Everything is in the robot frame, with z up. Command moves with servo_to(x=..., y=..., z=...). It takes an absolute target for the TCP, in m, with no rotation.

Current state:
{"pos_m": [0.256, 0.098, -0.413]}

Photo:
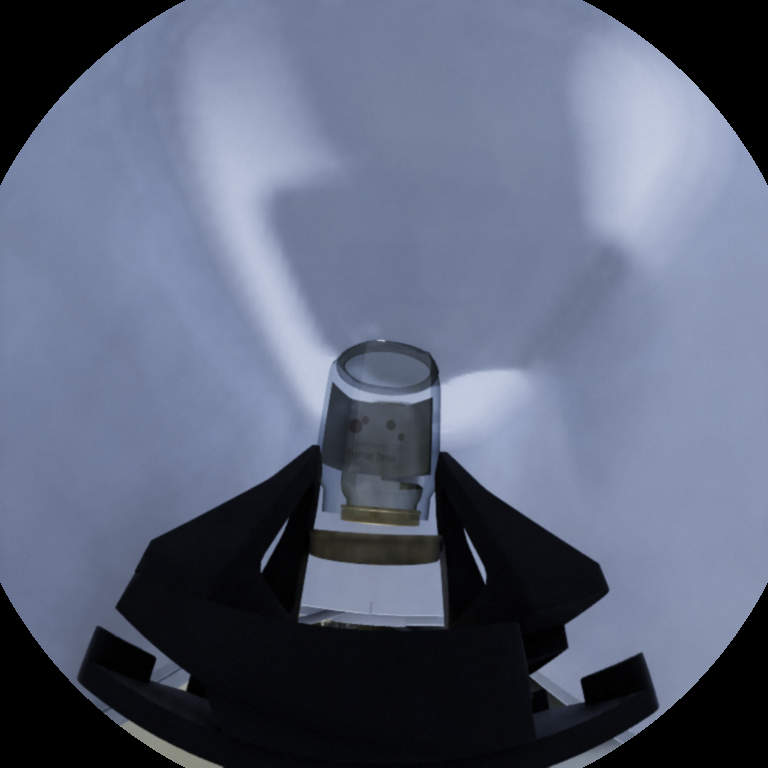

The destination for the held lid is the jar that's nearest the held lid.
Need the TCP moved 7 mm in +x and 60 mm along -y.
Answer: servo_to(x=0.263, y=0.038, z=-0.413)
